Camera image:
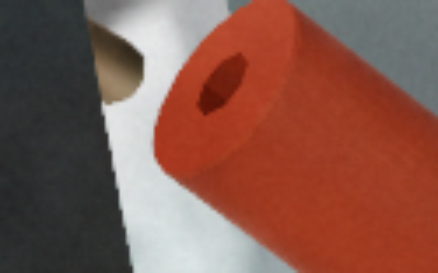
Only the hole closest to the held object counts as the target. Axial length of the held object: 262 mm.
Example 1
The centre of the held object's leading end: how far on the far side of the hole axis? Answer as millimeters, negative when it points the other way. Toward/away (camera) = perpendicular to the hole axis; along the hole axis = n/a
-3.9
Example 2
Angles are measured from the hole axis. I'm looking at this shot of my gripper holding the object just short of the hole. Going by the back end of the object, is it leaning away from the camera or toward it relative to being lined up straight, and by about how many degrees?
Toward the camera, 17°
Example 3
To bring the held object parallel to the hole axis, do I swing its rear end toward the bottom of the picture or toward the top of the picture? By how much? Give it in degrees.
4 deg up
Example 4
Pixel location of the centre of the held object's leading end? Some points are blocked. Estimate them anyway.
(128, 79)
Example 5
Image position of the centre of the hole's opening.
(222, 83)
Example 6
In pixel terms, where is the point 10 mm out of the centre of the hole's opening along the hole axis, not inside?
(149, 28)
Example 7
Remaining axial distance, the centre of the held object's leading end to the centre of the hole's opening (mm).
10.2 mm
